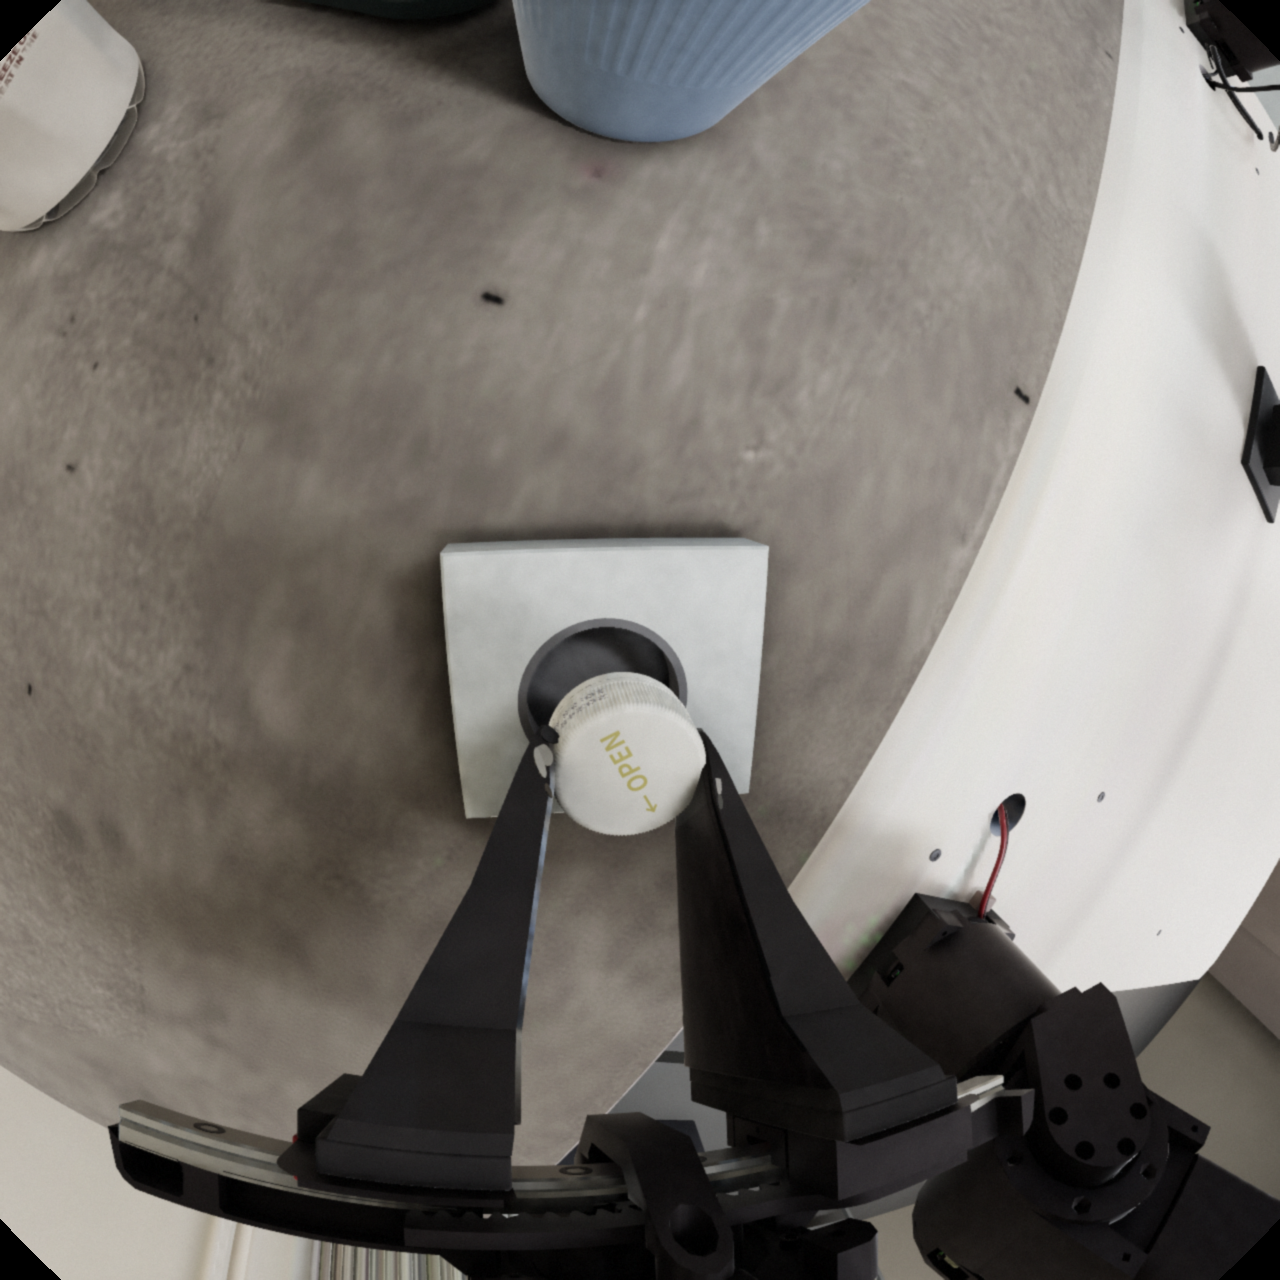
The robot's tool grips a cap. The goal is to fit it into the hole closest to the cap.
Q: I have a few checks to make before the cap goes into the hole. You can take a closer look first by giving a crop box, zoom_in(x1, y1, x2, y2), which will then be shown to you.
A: zoom_in(450, 600, 710, 860)
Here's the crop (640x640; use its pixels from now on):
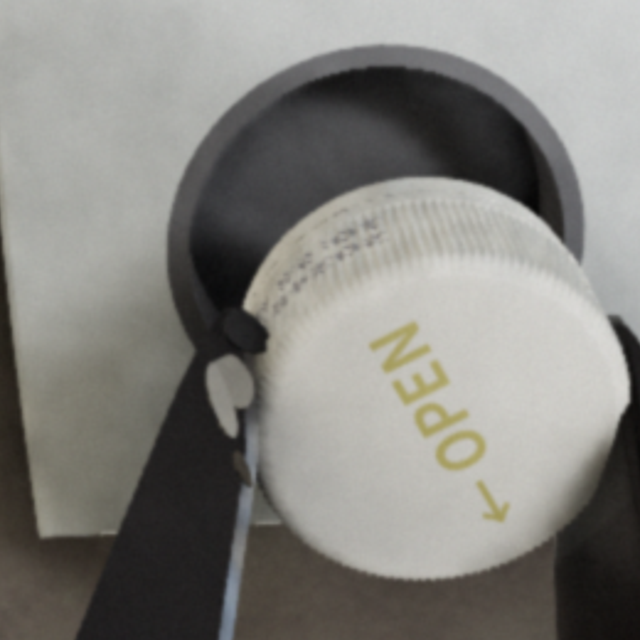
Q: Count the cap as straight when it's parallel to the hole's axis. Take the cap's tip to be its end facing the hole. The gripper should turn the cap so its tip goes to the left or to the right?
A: So the tip goes to the left.
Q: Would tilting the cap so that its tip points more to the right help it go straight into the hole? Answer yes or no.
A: no
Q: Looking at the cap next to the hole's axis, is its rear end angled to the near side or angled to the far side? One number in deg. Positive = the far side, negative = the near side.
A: +2
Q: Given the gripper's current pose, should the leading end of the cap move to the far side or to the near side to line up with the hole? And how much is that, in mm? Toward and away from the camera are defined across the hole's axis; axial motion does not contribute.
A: near side, 4 mm
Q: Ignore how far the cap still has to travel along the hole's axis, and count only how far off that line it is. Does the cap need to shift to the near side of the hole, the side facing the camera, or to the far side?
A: near
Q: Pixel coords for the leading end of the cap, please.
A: (414, 338)
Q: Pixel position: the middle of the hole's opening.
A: (379, 250)
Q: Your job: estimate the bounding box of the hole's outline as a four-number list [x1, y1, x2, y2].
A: [188, 66, 564, 417]
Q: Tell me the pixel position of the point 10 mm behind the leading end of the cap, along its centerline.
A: (433, 398)
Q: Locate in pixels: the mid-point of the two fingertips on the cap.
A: (424, 353)
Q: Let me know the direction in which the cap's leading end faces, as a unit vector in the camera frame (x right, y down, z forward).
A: [-0.19, -0.33, 0.93]
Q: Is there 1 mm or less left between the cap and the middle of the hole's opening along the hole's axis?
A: no
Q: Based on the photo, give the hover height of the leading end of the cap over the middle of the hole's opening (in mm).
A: 12 mm
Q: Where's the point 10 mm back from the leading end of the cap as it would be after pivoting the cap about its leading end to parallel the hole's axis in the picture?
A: (435, 393)
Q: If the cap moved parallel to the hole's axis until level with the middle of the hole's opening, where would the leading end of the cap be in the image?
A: (392, 283)
